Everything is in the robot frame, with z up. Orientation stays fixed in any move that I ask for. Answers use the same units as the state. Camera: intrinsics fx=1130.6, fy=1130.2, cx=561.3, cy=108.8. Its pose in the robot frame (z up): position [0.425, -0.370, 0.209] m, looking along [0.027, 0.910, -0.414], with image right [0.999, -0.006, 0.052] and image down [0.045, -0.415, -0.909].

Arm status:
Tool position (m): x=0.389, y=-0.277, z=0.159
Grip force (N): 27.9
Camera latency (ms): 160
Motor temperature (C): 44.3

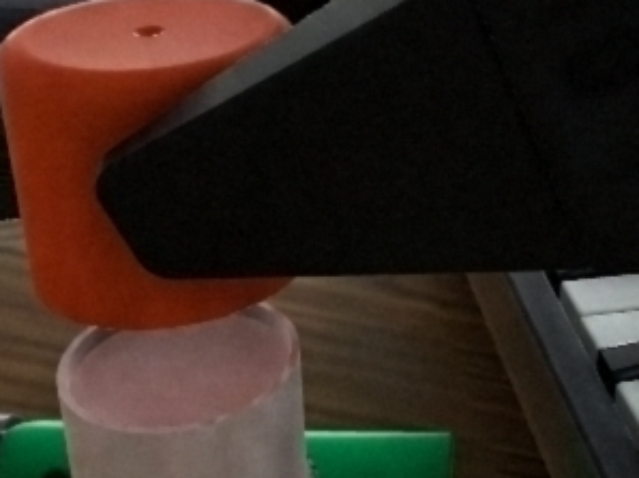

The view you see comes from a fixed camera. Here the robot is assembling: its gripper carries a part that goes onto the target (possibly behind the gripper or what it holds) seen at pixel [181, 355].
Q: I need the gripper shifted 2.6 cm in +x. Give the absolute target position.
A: x=0.415, y=-0.277, z=0.159
